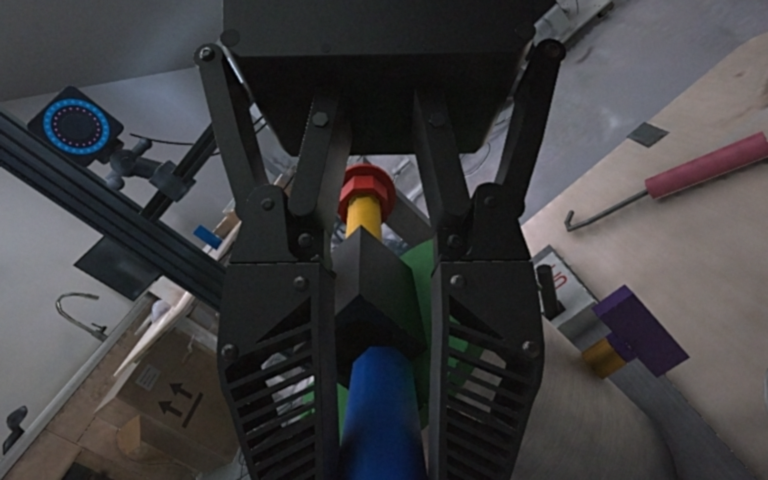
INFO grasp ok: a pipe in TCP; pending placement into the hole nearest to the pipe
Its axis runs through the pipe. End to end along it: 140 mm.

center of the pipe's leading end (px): (382, 372)
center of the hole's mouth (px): (361, 351)
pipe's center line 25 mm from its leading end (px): (382, 408)
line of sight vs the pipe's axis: 27°
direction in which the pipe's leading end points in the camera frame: [0.00, -0.16, 0.99]
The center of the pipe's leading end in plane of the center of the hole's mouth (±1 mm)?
no
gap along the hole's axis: 0.0071 m
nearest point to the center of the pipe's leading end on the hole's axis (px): (360, 363)
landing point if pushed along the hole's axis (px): (381, 359)
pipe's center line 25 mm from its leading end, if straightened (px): (384, 426)
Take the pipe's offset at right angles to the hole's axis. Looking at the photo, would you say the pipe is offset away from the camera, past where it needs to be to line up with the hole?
Yes
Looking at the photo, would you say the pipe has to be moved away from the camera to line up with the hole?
No
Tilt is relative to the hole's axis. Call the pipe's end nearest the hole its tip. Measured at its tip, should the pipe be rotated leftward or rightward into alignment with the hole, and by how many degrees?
Leftward, 2°
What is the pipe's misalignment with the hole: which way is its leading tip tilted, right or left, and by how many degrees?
Right, 2 degrees
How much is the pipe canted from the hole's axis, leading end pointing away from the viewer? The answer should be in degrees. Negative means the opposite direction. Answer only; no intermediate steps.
16
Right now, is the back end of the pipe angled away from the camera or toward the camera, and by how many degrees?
Toward the camera, 16 degrees
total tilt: 16°
